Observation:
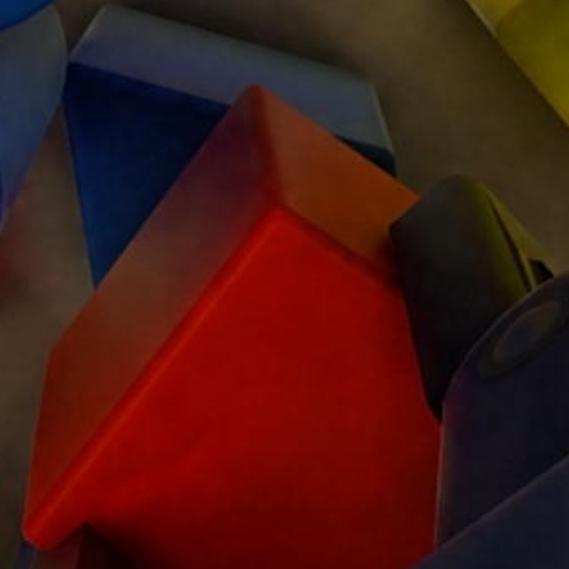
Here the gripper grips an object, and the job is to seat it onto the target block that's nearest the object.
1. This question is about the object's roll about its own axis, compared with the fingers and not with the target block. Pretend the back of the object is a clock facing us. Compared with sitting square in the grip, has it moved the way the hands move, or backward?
It has moved backward, 13°.

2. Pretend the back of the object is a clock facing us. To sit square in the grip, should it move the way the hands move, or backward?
It should move the way the hands move, 13°.

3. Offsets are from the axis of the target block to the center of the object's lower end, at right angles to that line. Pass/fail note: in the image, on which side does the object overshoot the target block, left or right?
Right

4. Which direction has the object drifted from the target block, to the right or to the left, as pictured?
It has drifted to the right.

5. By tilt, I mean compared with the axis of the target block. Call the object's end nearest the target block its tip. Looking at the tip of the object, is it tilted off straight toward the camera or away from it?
Toward

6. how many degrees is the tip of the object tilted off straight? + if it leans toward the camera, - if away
+2°

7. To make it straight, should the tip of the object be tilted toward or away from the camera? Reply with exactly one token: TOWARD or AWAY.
AWAY
